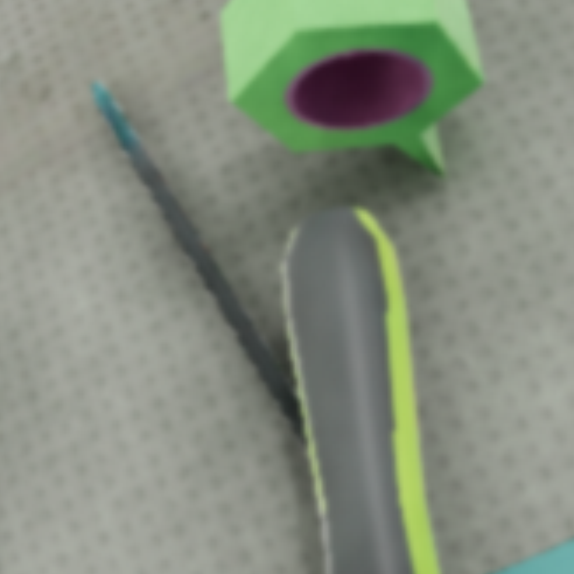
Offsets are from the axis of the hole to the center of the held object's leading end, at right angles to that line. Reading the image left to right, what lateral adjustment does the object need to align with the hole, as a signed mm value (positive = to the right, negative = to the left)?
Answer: +7 mm

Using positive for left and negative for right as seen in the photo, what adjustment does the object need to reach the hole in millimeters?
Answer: -7 mm

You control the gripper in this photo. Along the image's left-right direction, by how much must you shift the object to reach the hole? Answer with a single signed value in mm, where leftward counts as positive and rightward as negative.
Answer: -7 mm

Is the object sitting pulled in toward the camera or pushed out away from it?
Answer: Pushed out away from the camera, 10 mm.

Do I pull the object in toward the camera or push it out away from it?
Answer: Pull it in toward the camera, 10 mm.

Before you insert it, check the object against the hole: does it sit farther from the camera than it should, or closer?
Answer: Farther
